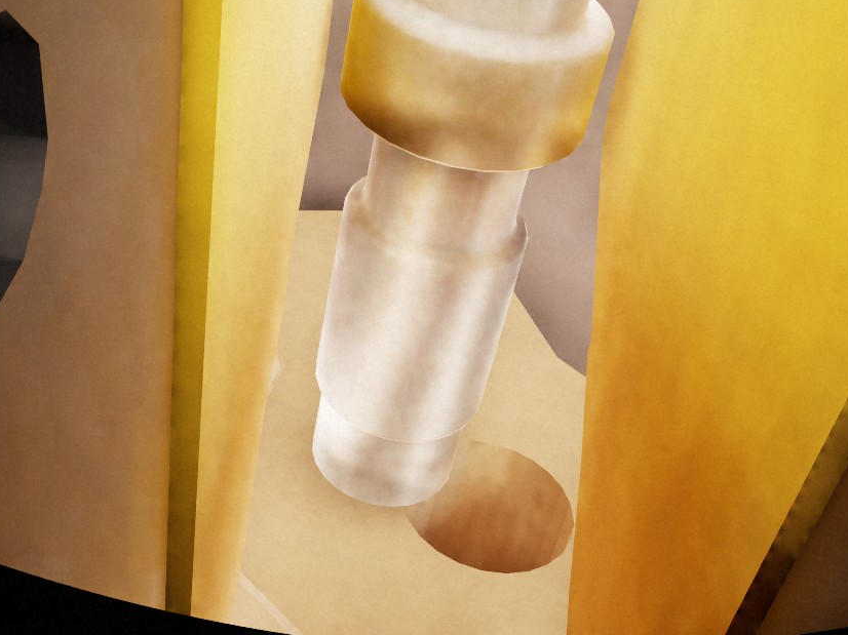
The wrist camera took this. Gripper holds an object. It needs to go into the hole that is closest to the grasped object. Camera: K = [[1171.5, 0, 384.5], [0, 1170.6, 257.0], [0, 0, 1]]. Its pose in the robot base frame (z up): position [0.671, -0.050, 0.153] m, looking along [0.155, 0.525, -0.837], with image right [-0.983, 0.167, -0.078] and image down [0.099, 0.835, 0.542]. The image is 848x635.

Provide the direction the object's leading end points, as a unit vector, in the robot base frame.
[0.34, 0.94, -0.03]

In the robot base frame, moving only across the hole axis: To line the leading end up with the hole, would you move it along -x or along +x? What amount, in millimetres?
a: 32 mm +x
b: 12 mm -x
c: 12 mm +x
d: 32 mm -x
b

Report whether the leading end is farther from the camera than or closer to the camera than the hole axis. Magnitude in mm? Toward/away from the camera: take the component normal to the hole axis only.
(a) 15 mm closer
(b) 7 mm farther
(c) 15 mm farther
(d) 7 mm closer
d

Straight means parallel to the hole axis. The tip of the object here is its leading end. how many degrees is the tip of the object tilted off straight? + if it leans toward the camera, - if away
-2°

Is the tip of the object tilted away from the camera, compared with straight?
Yes

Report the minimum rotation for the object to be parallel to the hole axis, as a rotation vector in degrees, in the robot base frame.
[2, -1, 0]
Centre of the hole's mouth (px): (487, 502)
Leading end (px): (381, 457)
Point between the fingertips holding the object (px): (474, 41)
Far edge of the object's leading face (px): (396, 412)
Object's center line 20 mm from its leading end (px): (418, 302)
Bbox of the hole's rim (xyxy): [400, 440, 574, 573]
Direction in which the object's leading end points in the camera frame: [-0.17, 0.80, 0.57]

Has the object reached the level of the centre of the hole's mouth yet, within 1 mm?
No
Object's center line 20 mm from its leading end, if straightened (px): (417, 297)
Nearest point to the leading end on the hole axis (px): (504, 447)
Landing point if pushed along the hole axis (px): (368, 514)
